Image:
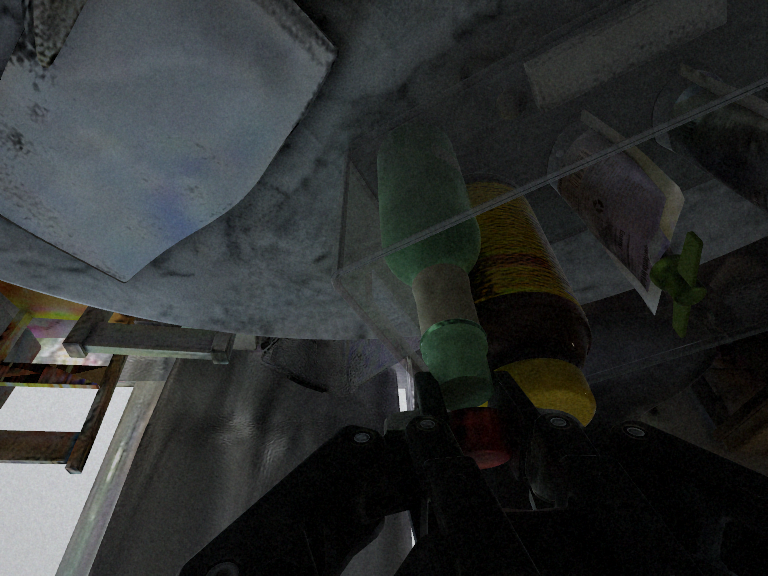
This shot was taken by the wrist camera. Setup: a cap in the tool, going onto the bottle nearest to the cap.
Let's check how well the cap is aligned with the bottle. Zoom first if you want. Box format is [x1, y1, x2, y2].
[410, 350, 540, 480]
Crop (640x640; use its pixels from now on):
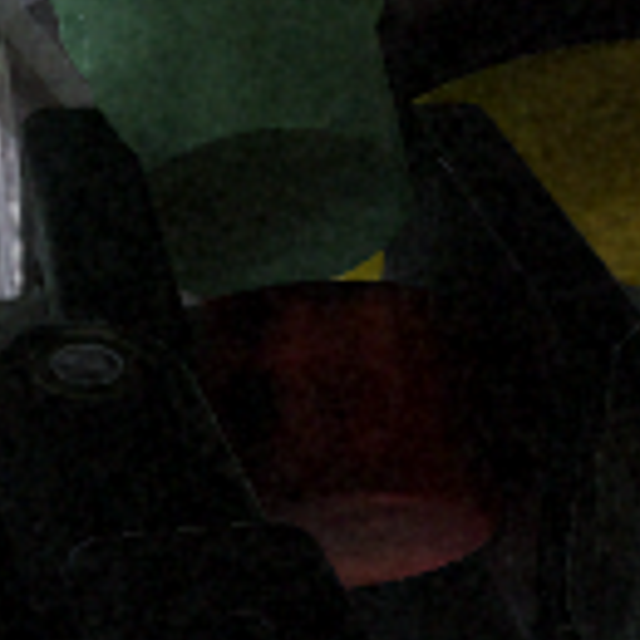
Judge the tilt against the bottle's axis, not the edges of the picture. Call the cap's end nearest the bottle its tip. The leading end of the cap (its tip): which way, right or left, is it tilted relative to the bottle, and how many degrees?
Right, 2°
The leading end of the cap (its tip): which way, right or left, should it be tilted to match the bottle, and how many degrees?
Left, 2°
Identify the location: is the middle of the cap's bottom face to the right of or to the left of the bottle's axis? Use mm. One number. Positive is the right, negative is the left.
0.2
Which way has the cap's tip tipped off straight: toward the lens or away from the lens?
Toward the lens, by 9°.
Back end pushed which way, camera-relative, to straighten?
Toward the camera.
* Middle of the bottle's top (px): (264, 217)
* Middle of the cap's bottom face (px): (293, 346)
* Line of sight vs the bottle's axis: 58 deg
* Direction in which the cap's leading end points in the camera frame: [-0.04, -0.79, 0.61]
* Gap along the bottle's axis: 10.4 mm
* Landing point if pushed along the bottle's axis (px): (267, 216)
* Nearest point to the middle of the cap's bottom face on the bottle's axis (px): (290, 347)
